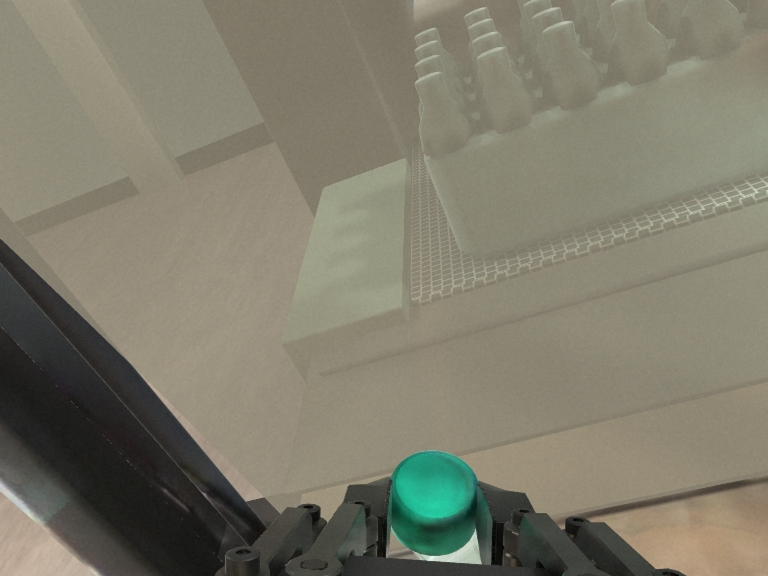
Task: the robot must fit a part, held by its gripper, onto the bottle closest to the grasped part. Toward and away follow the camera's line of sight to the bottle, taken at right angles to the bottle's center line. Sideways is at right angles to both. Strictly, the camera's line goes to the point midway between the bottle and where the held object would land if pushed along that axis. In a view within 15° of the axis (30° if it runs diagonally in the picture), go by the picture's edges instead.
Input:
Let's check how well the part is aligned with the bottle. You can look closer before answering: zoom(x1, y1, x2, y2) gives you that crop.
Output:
zoom(370, 426, 520, 576)
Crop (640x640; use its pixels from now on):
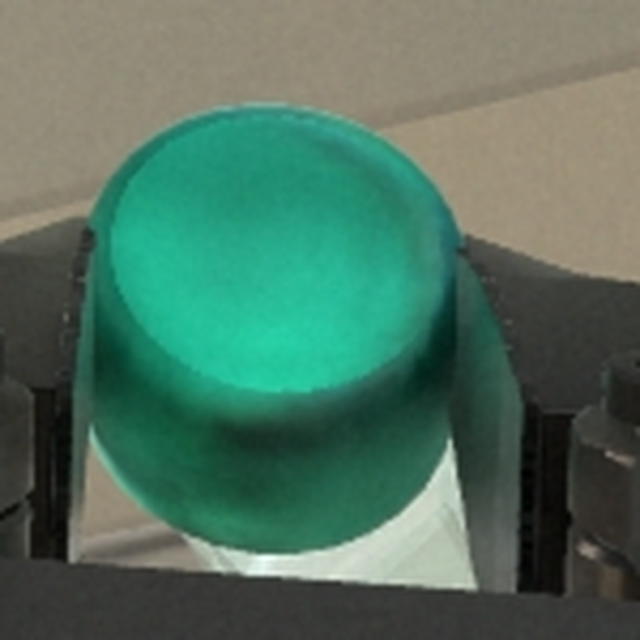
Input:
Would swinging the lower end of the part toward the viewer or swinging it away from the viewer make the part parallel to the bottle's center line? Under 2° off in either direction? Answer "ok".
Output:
toward
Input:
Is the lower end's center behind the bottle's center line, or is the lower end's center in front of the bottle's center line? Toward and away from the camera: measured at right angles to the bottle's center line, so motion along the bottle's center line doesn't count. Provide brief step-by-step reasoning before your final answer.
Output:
Lower end at [266, 382], bottle at [320, 466]
Gap along the axis ≈ 7.8 mm
Pushed straight on, it lands at [297, 438]
Its miss has a component of 35.8 px away from the viewer
Scale that way ≈ 10.07 px/mm
Offset = 35.8 / 10.07 = 3.6 mm
Answer: behind
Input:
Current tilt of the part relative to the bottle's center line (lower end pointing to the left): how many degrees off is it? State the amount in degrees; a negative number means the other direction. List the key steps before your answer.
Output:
Lower end at [266, 382]
10 mm back along its center line: [271, 307]
If it were straight, that would be at [223, 307]
The difference has a component of 41.6 px to the right
At about 12.65 px/mm, that's 41.6 / 12.65 = 3.3 mm
Its top leans asin(3.3 / 10) = 19° that way, so its lower end points to the left
Answer: 19
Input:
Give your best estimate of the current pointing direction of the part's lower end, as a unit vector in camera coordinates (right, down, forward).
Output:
[0.00, 0.80, 0.60]
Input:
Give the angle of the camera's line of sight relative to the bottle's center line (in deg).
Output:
39°
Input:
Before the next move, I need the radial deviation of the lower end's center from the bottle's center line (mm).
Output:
3.6 mm
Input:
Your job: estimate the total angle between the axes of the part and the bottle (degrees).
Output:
22°
